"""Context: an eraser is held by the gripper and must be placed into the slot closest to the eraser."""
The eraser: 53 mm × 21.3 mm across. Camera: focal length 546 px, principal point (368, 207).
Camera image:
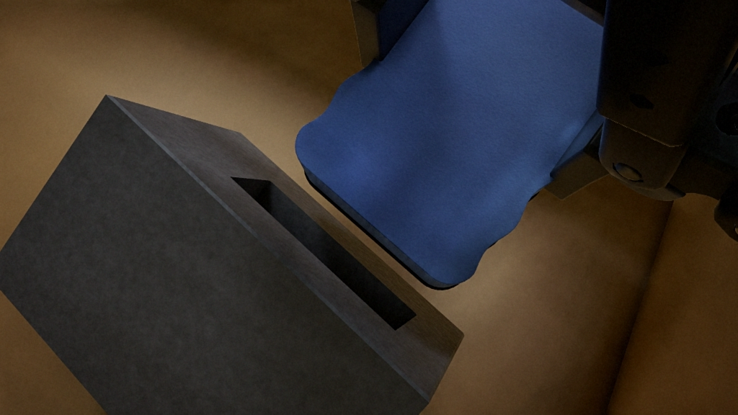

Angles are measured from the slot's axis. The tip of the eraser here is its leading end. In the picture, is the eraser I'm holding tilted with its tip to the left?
Yes
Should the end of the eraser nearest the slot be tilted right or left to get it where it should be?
right
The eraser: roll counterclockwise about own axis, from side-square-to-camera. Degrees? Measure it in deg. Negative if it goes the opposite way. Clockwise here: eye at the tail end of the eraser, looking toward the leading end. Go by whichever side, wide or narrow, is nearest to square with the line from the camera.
-6.6
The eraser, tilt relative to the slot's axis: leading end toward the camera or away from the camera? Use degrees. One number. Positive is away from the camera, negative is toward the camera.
-16.9
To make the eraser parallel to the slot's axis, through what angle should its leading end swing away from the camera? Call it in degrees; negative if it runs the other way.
16.9
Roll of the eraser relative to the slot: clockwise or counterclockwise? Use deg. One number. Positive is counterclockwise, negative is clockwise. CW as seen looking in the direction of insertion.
5.2
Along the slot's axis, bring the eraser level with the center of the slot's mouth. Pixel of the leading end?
(341, 259)
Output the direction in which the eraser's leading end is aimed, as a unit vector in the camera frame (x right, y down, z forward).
[-0.66, 0.74, -0.12]
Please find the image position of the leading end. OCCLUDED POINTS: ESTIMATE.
(365, 229)
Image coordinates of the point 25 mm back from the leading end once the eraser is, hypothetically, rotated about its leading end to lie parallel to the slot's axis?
(431, 148)
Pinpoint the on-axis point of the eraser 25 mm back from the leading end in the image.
(432, 154)
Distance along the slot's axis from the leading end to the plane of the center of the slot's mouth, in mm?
9.7 mm
